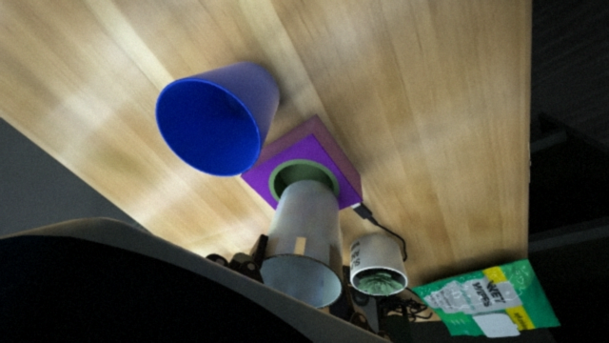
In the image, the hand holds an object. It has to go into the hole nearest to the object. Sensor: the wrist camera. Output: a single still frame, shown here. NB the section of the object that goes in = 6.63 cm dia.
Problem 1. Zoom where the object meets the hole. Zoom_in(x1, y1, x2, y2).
zoom_in(200, 103, 440, 343)
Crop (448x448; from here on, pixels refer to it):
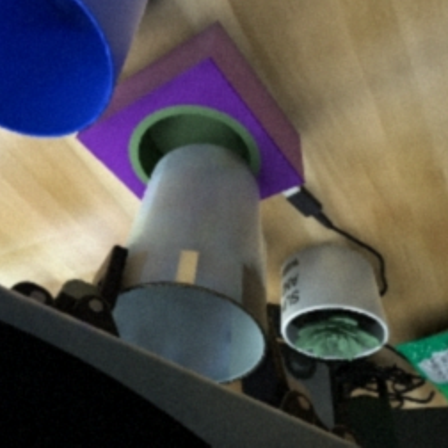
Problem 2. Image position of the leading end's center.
[205, 185]
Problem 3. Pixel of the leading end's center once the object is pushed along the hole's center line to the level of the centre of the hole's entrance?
[205, 181]
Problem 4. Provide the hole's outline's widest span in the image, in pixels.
114
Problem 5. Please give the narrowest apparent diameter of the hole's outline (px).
85
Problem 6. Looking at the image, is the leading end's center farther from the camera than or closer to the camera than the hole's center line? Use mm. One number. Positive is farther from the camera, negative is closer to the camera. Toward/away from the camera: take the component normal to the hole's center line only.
15.4
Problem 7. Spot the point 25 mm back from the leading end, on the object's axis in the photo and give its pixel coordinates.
[200, 214]
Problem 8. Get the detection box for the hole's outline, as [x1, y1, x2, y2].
[138, 113, 250, 200]
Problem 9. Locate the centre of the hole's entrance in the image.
[193, 160]
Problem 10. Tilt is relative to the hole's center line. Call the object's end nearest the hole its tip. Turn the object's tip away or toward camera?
toward
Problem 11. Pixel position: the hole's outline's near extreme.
[201, 114]
